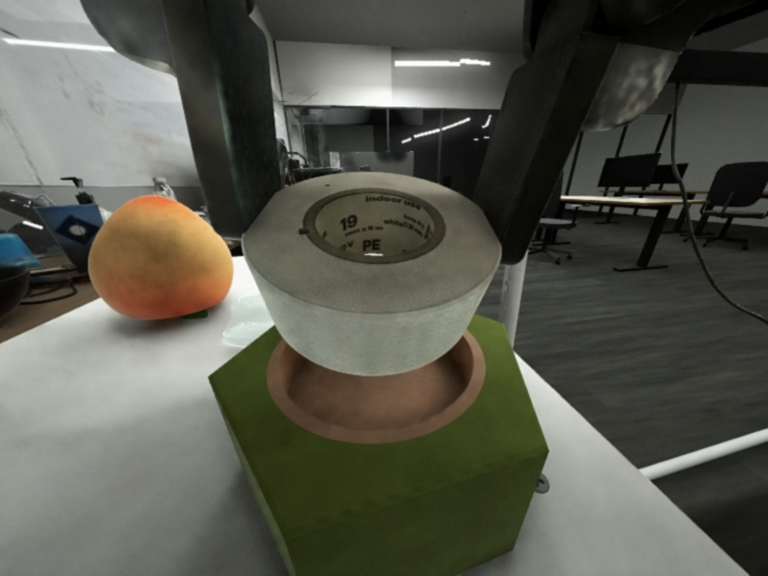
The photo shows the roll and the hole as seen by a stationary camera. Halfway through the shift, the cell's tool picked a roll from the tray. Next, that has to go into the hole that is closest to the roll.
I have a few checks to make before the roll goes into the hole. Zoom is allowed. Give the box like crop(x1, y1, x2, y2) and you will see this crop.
crop(130, 110, 530, 510)
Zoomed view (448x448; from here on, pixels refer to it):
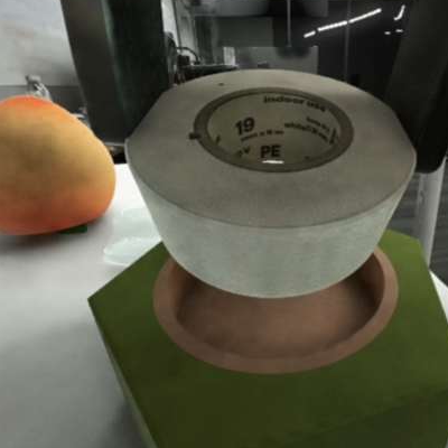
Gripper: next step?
Swing the roll's upper end 2.8° to the left and 23.4° further from the camera, pivoting on its lower end. Then slide it straight in.
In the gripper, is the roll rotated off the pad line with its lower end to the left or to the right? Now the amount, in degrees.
right, 3.8°
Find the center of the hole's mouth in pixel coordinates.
(276, 263)
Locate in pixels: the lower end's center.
(272, 193)
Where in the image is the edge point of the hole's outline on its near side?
(280, 357)
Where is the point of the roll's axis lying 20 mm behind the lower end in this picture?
(275, 121)
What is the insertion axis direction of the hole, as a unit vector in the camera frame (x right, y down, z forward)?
[0.02, 0.92, 0.39]
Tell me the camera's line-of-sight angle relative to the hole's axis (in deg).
54.2°
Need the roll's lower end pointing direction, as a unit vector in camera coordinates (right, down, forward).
[-0.05, 0.70, 0.72]
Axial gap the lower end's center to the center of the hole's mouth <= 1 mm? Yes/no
no
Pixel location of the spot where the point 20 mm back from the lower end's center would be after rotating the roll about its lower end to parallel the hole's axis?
(269, 109)
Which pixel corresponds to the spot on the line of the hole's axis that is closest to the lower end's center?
(274, 193)
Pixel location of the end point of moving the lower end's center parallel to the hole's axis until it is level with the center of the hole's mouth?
(275, 262)
